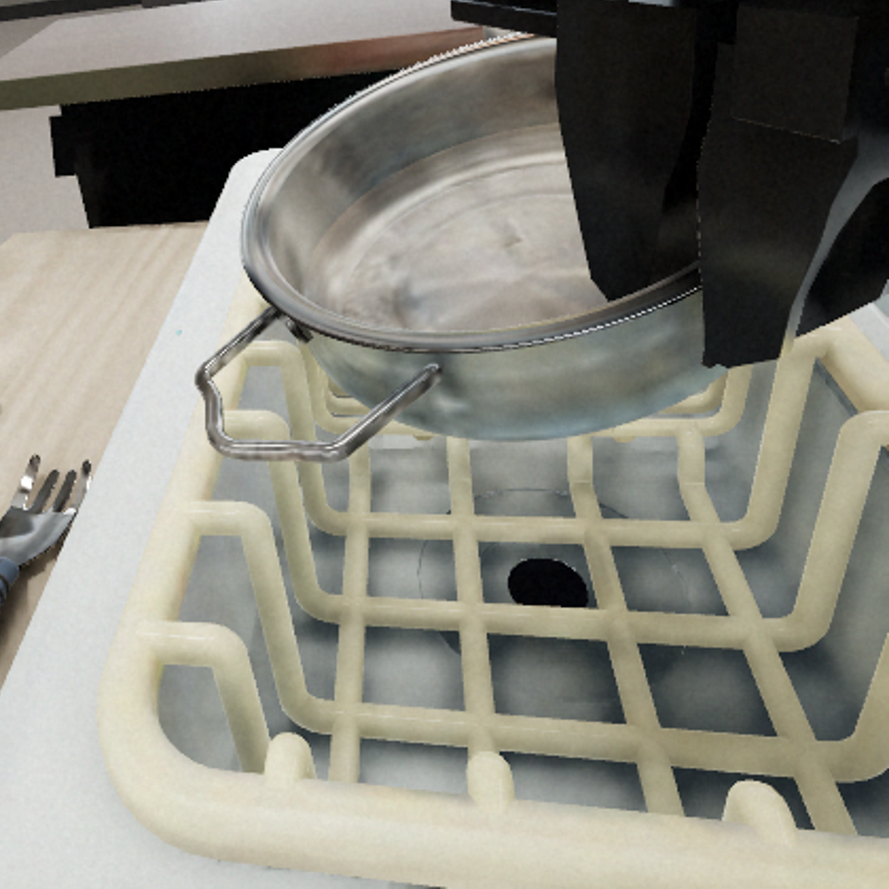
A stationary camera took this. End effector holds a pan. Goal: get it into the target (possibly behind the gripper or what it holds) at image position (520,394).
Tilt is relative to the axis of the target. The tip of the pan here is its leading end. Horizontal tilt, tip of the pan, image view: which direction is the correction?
Left

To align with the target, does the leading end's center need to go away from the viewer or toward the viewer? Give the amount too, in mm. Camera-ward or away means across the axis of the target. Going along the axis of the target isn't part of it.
15.3 mm toward

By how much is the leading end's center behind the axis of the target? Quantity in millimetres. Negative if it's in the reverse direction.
15.3

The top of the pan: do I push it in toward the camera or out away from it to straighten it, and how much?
Out away from the camera, 10 degrees

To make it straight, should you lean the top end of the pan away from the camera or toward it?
away
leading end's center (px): (524, 275)
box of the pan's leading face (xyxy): [321, 154, 781, 446]
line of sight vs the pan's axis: 51°
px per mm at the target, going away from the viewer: 3.2
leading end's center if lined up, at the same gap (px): (520, 316)
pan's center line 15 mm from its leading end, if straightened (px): (523, 209)
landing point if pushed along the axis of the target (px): (524, 350)
